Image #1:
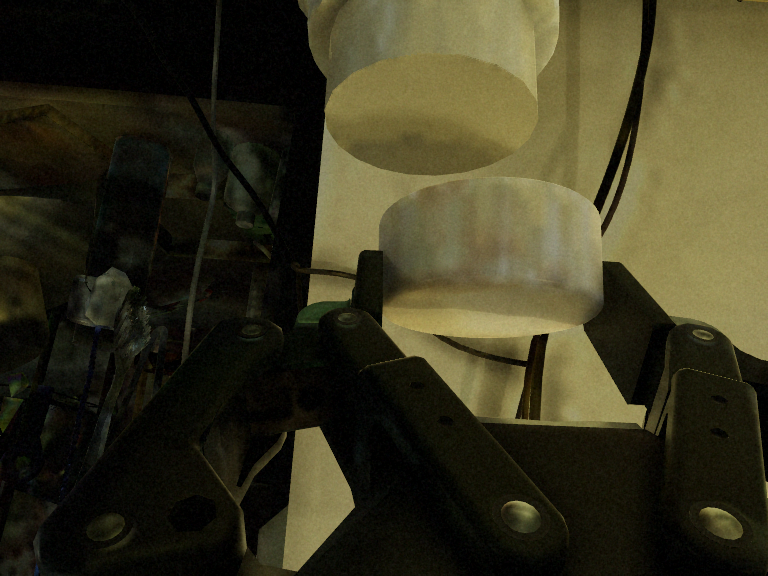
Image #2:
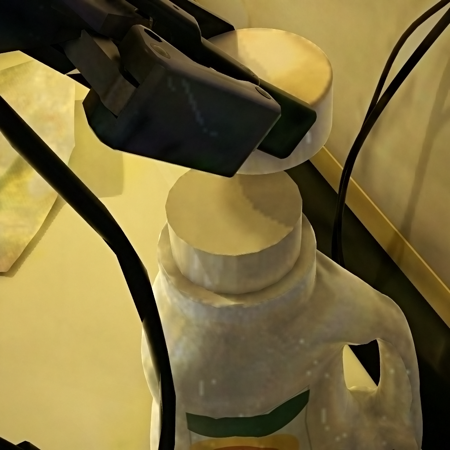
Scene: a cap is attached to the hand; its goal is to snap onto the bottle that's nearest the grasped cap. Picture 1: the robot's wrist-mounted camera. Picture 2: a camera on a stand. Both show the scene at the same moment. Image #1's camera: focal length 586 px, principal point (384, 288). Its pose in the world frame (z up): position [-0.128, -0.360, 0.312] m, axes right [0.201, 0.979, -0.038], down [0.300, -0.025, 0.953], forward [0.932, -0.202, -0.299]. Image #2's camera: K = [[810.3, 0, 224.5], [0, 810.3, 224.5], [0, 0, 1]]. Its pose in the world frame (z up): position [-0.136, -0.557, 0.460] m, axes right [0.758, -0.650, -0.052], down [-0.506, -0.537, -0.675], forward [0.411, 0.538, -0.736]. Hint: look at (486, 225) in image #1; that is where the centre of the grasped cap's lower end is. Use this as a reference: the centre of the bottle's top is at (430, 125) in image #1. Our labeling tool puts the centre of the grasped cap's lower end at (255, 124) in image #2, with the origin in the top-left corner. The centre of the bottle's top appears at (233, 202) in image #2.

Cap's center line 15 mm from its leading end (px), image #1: (486, 275)
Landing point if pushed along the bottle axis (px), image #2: (256, 157)
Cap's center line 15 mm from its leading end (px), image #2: (254, 95)
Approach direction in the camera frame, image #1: [0.04, -0.95, 0.30]
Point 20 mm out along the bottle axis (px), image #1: (428, 193)
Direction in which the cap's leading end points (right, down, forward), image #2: [0.05, 0.67, 0.74]
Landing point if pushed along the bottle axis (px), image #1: (485, 167)
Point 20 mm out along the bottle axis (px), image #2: (231, 166)
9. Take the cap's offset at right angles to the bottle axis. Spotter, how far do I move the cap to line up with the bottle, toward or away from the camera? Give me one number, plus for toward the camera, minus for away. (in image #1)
+23.6 mm
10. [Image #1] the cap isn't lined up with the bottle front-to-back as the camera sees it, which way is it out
back, away from the camera
